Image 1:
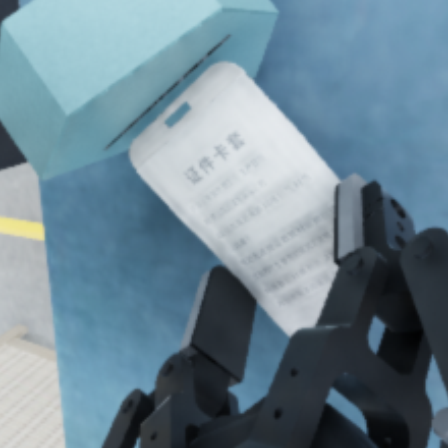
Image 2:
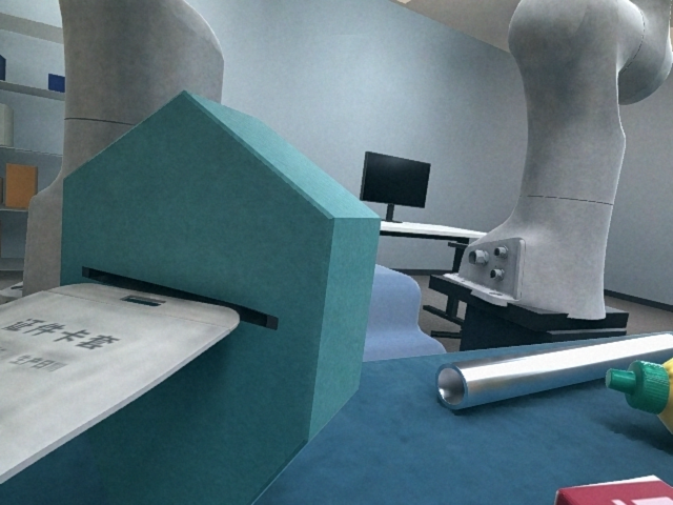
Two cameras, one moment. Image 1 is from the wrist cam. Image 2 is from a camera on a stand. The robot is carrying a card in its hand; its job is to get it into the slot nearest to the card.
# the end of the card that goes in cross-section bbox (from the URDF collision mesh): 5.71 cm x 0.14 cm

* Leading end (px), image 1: (168, 105)
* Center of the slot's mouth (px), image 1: (162, 97)
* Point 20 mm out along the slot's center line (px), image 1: (196, 144)
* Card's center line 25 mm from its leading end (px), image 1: (218, 160)
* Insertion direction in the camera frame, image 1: [-0.58, -0.81, 0.08]
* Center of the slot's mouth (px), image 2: (168, 293)
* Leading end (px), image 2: (156, 295)
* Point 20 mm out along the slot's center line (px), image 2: (92, 309)
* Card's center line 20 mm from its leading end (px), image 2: (77, 330)
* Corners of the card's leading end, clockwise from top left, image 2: (87, 281), (238, 307), (238, 311), (88, 285)
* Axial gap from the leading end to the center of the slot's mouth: 4 mm
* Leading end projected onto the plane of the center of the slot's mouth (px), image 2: (168, 292)
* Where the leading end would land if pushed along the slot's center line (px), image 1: (162, 96)

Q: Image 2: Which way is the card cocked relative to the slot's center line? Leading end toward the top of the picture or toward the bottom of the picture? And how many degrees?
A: 11° up

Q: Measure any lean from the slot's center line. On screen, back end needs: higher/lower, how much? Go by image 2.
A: Higher, 11°

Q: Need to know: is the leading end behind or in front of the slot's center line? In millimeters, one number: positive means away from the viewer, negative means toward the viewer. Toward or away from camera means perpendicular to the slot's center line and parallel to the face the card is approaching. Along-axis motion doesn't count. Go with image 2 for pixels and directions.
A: 0

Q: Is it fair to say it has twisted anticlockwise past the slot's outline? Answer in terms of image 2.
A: Yes

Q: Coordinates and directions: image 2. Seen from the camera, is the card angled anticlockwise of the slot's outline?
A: Yes
